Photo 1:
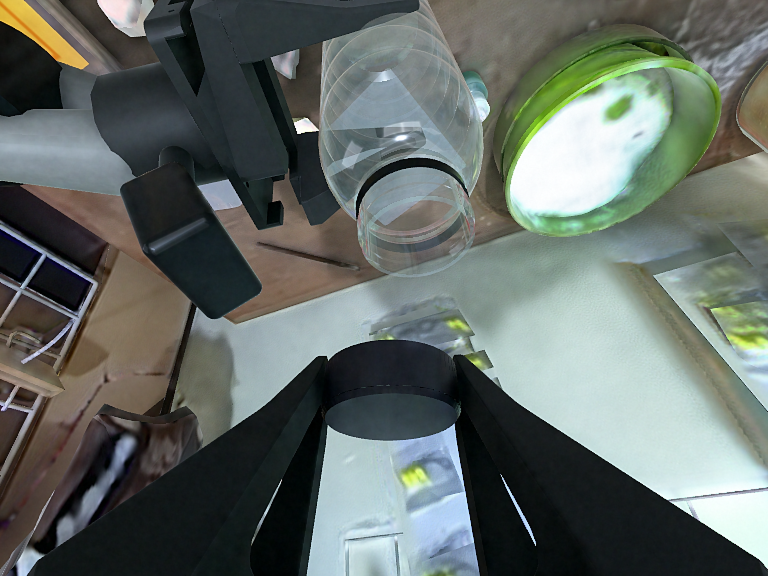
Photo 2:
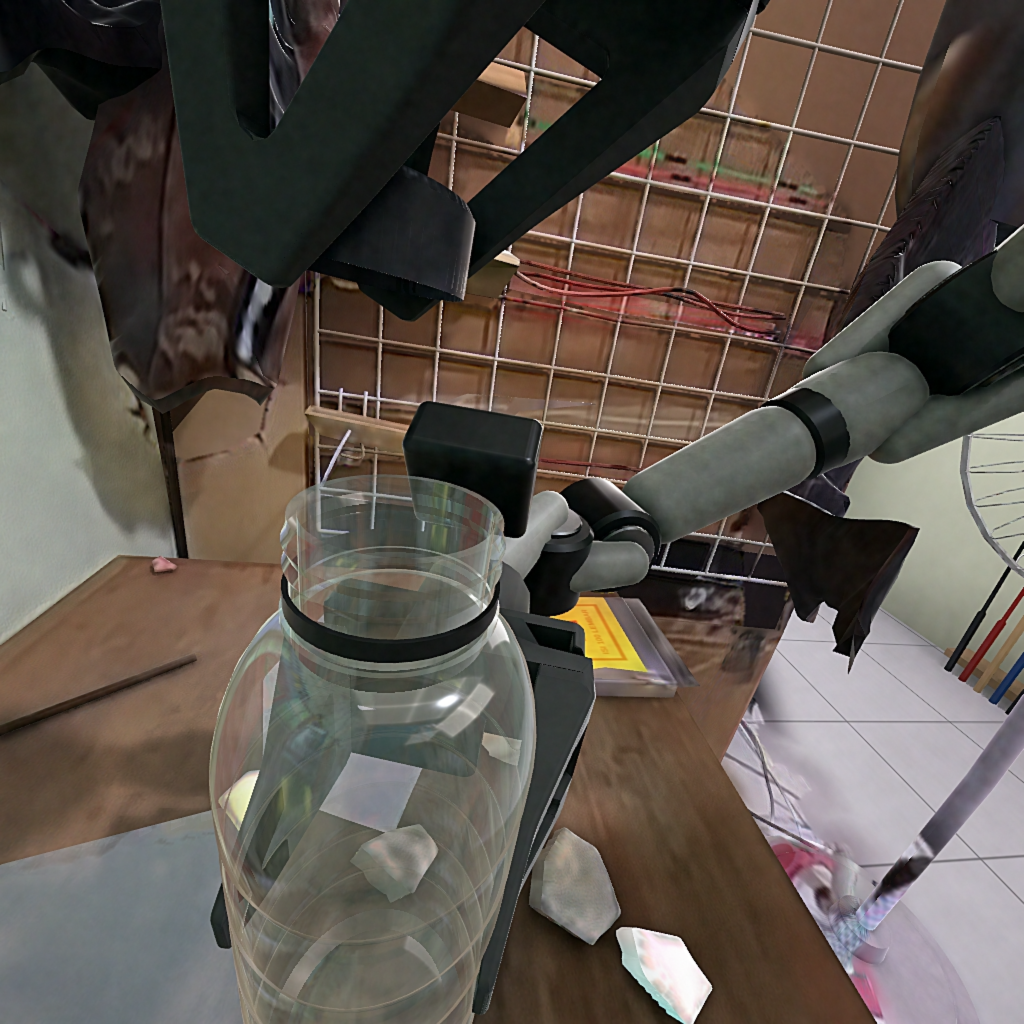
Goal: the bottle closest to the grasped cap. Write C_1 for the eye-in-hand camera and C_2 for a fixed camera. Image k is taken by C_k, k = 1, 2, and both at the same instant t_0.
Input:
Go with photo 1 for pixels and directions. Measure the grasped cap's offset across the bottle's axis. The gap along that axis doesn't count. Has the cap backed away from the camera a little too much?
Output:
Yes
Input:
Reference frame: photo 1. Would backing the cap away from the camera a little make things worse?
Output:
Yes
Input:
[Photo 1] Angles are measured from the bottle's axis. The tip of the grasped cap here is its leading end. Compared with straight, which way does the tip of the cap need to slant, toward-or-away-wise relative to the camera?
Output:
Toward the camera
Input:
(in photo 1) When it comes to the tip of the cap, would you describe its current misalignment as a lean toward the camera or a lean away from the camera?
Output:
Away
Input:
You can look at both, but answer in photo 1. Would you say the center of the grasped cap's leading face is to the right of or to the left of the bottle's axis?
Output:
Left
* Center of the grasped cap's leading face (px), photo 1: (390, 373)
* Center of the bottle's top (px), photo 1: (418, 241)
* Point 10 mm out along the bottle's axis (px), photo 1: (422, 265)
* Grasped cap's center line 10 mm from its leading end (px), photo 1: (390, 406)
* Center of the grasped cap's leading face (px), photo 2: (354, 275)
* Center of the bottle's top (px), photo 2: (401, 510)
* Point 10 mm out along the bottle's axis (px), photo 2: (404, 455)
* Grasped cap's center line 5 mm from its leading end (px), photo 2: (357, 243)
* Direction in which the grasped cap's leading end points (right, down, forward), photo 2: [-0.20, 0.92, 0.32]
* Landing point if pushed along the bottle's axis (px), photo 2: (350, 470)
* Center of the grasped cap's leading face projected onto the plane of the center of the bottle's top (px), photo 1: (381, 278)
